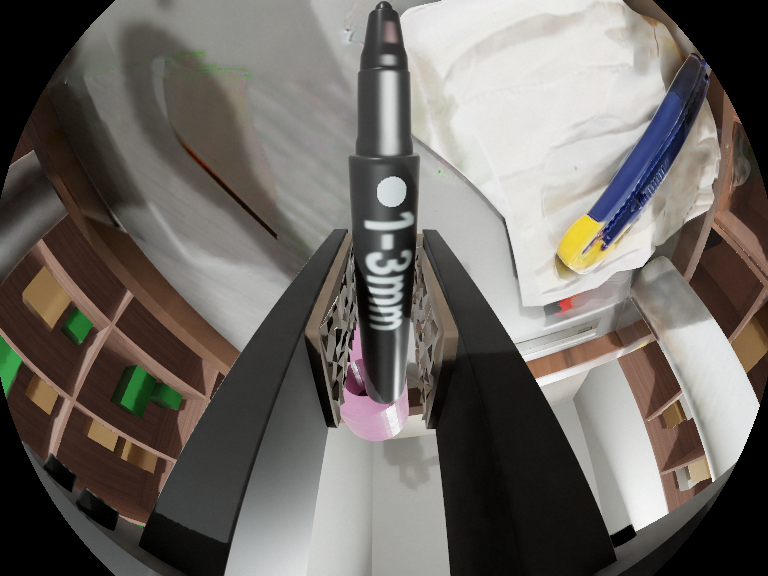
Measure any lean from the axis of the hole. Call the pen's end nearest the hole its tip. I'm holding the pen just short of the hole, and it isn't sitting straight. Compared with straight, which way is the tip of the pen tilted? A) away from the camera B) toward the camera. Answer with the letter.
B

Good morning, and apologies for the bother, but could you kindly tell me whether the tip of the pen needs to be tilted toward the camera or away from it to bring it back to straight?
Away

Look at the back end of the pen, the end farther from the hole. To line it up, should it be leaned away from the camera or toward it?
Toward it

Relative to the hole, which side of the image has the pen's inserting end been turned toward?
Left

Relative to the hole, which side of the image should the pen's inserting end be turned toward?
Right

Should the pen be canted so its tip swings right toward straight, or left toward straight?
Right

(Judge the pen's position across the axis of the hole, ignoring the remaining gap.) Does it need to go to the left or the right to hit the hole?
left

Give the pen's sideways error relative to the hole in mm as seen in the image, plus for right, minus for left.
+6.7 mm

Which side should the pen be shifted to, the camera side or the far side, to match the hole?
The far side, 9.9 mm.
